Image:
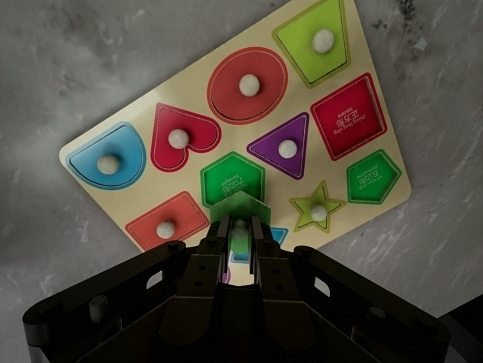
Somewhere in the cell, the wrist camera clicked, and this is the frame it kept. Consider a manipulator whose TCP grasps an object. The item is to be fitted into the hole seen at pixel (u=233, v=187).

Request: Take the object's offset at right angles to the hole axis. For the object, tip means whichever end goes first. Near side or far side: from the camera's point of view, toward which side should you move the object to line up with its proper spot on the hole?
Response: Near side
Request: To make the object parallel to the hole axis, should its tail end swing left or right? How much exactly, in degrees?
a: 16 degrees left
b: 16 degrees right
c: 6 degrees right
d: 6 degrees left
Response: c
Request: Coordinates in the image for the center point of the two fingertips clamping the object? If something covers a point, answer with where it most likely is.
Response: (239, 232)
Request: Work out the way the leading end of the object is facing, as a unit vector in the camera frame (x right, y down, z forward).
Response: [0.01, -0.26, 0.97]
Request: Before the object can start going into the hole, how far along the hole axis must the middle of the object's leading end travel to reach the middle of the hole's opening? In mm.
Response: 18 mm
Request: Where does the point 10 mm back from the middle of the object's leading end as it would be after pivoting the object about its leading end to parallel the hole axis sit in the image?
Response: (241, 229)
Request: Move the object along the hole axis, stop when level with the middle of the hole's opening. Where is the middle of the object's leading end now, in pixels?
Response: (238, 211)
